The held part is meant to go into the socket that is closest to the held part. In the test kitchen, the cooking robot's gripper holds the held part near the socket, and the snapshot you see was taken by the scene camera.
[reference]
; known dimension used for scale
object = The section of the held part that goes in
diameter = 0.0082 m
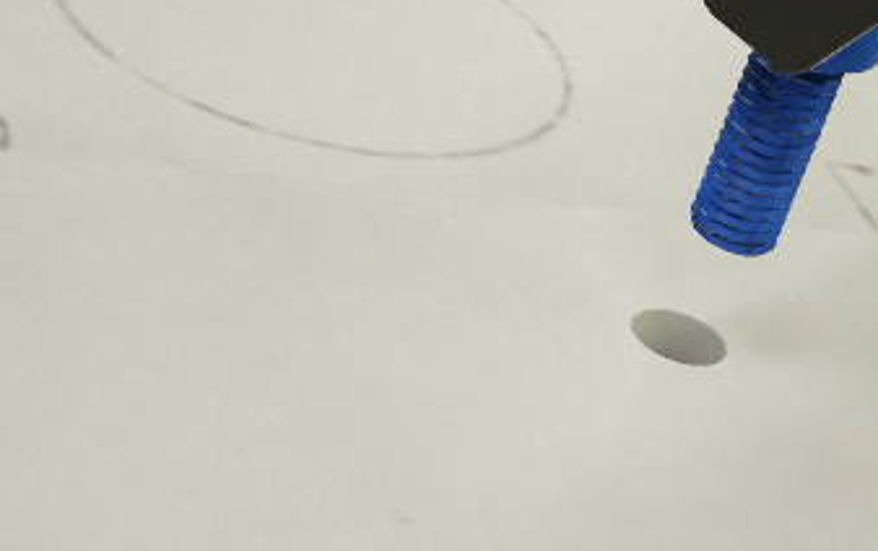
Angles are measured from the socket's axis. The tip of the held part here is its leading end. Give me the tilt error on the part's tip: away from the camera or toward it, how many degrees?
Away from the camera, 4°
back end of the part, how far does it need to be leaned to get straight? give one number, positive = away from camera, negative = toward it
+4°
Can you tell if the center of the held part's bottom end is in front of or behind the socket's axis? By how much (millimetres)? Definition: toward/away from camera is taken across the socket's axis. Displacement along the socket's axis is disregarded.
in front, 1.2 mm
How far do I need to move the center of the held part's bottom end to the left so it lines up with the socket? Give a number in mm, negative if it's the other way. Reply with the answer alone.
1.1
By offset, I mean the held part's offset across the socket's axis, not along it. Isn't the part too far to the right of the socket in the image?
Yes
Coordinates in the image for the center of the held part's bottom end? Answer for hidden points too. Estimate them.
(732, 228)
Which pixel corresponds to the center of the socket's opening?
(679, 335)
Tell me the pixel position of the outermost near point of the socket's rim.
(670, 358)
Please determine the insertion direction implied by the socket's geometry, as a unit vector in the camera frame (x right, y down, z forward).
[-0.31, 0.85, 0.43]
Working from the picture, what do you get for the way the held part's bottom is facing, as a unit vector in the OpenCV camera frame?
[-0.31, 0.81, 0.49]
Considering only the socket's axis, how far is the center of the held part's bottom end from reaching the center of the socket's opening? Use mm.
12.6 mm
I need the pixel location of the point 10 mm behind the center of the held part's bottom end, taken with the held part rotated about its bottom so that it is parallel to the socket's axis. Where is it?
(768, 131)
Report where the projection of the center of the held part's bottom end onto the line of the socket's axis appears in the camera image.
(722, 218)
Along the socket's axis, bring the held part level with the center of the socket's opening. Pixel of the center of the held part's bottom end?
(688, 346)
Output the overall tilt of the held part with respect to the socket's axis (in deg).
4°
